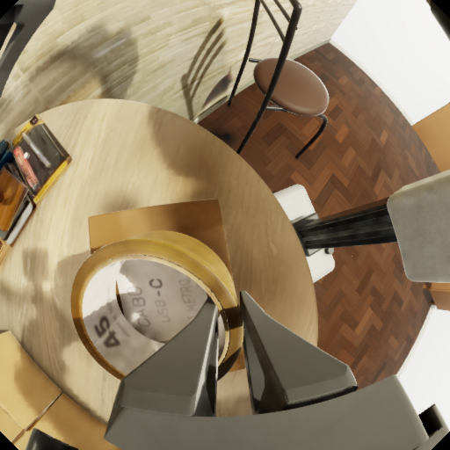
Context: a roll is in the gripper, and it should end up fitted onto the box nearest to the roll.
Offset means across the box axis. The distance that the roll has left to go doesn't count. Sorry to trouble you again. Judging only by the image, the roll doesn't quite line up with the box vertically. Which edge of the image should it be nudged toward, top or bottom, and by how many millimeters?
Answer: Bottom, 6.4 mm
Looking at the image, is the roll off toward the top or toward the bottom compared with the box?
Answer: It's off toward the top of the image.
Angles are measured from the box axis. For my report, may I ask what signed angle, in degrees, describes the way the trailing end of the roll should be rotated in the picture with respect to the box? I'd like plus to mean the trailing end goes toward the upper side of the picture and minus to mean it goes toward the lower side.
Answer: +11°
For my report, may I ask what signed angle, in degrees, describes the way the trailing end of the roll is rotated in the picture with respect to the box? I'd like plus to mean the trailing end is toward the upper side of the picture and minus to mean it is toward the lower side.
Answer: -11°
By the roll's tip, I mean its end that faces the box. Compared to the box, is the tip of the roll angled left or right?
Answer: Right.
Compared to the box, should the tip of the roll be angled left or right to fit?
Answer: Left.
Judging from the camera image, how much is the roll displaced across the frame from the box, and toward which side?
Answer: 3.8 mm toward the right
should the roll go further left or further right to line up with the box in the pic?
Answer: further left
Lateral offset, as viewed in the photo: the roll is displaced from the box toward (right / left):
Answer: Right
